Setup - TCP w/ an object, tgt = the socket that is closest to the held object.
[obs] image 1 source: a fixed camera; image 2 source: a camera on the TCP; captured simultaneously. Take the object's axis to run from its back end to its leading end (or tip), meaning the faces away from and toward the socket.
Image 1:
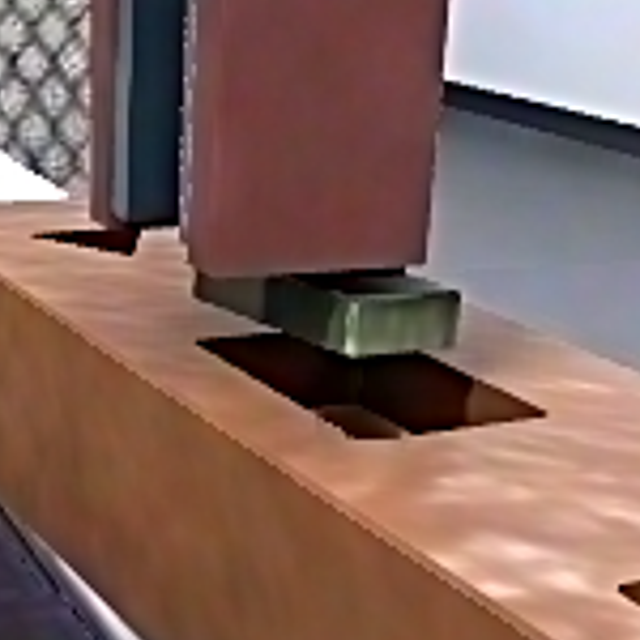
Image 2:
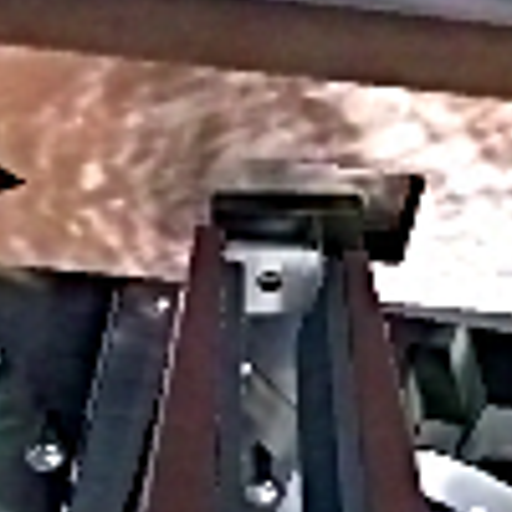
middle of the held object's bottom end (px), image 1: (319, 320)
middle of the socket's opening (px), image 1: (361, 375)
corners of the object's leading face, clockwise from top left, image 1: (189, 295), (294, 289), (461, 346), (349, 357)
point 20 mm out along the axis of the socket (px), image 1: (372, 151)
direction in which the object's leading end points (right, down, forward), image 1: [-0.08, 0.99, 0.06]
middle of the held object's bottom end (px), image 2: (286, 225)
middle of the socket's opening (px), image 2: (324, 213)
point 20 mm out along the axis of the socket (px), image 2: (334, 301)
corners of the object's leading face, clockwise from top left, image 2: (212, 191), (362, 192), (357, 259), (212, 257)
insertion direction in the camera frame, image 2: [0.00, -0.54, 0.84]
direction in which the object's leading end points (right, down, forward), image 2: [0.01, -0.49, 0.87]
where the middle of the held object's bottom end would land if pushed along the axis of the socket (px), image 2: (285, 211)
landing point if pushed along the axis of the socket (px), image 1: (317, 356)

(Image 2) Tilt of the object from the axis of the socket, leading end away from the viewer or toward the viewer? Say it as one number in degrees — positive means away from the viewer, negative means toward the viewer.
4

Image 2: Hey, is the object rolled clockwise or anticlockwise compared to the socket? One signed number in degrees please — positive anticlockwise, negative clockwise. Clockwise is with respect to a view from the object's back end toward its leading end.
7

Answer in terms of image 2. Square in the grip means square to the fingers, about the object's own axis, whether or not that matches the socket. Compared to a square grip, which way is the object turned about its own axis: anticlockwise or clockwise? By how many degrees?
anticlockwise, 11°

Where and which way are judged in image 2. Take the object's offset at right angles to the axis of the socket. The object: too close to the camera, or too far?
Too close

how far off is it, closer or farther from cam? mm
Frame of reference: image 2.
closer, 1 mm
